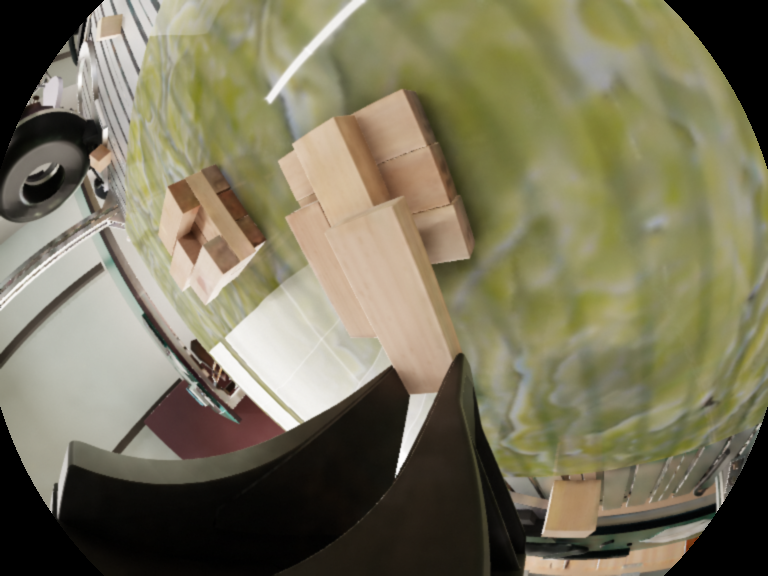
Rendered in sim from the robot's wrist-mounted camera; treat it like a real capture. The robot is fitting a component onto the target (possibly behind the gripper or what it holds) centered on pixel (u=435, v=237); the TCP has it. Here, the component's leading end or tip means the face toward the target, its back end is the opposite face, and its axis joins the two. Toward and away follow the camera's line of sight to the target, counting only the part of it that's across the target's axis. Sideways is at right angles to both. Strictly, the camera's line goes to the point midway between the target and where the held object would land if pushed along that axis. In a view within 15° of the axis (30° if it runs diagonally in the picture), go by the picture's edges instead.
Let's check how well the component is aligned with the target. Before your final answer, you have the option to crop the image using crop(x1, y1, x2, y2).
crop(270, 180, 500, 410)
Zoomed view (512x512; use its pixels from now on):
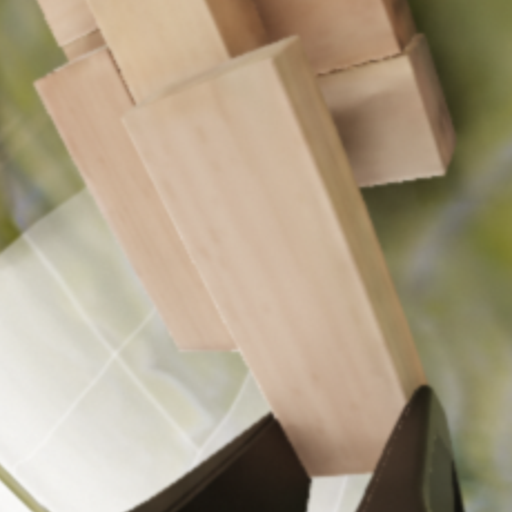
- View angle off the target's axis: 29°
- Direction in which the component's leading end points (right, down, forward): [0.29, -0.50, 0.82]
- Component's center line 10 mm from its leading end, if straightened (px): (293, 301)
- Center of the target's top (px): (367, 128)

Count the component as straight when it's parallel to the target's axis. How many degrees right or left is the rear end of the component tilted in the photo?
5° right.

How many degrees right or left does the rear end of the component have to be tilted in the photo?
5° left.
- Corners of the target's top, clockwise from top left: (286, 82), (410, 52), (447, 176), (330, 193)
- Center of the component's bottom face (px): (315, 265)
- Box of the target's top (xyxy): [286, 52, 447, 193]

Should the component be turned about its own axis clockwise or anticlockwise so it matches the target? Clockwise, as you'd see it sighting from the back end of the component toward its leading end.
Clockwise

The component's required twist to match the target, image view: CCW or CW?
CW
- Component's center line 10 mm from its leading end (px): (302, 299)
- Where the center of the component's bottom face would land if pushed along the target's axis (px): (358, 193)

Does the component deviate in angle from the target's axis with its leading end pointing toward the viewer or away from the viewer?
Away

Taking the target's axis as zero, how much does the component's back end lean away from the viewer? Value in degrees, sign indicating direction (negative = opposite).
-9

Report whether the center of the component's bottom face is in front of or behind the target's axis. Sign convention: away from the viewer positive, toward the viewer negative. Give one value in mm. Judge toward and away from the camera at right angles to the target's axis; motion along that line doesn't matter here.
13.8
